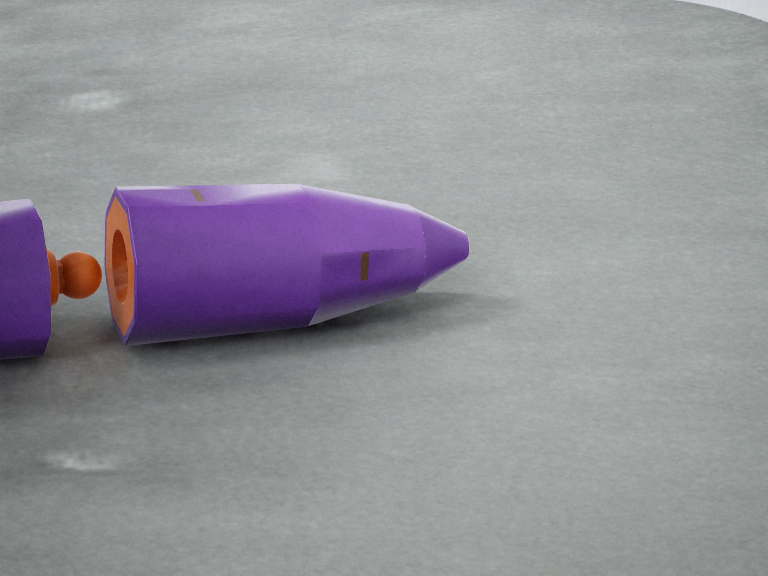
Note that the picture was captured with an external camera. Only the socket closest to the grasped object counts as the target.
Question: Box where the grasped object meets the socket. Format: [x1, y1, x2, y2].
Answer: [0, 190, 190, 380]
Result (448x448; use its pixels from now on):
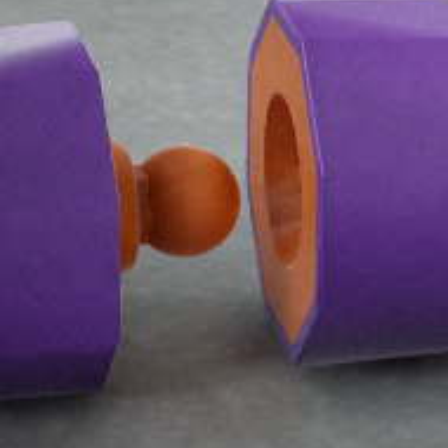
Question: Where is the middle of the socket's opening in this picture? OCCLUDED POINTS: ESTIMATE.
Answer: [283, 179]
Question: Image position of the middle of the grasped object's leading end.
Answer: [239, 197]
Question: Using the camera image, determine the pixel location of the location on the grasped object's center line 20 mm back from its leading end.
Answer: [36, 212]
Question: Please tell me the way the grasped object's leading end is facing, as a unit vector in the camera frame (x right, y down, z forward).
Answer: [0.96, -0.08, 0.28]
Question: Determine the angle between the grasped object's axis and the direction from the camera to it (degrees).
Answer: 79°
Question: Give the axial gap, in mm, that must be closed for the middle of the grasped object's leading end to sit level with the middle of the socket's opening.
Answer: 4 mm
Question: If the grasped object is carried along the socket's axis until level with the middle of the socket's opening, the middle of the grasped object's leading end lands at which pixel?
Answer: [282, 193]
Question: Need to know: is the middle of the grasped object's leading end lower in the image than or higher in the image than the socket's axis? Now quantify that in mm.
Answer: Lower, 1 mm
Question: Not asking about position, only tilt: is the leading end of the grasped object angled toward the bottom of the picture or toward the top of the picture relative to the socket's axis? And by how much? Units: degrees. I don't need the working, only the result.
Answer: 0°
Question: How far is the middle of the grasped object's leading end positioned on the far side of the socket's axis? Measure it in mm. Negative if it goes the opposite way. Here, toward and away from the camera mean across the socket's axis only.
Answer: +1
